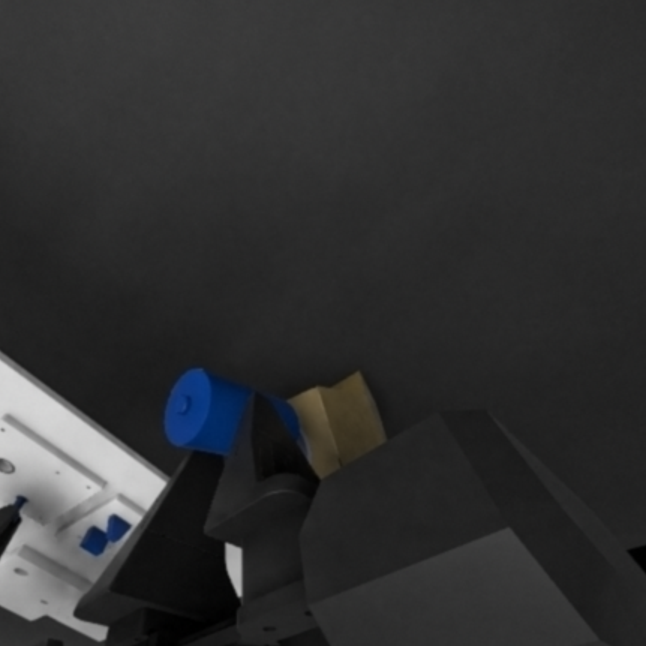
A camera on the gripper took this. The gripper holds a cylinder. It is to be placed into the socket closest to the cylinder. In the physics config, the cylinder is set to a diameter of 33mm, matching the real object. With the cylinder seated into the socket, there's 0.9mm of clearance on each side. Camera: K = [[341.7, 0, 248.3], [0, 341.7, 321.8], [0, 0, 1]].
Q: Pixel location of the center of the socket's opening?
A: [281, 454]

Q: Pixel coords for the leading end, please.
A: [275, 430]

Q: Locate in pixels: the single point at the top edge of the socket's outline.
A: [279, 420]

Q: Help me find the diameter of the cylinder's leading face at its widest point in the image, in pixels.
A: 65 px

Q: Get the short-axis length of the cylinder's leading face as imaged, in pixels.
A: 46 px

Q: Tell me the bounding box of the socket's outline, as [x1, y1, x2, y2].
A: [257, 420, 308, 490]

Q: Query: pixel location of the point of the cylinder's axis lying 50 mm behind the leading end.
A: [201, 409]

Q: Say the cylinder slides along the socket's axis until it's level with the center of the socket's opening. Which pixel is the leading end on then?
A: [284, 430]

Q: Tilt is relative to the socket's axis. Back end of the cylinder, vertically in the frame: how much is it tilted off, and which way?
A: 10°, up

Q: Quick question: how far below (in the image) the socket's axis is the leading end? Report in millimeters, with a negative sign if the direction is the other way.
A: -12.2

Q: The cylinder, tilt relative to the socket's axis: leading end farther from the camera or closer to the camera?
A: closer

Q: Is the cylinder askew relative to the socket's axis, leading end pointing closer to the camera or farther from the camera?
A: closer

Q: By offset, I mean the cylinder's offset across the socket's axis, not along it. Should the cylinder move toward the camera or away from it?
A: away

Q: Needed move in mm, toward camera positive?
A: -3.4 mm

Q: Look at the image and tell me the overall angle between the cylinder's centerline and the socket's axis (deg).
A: 10°
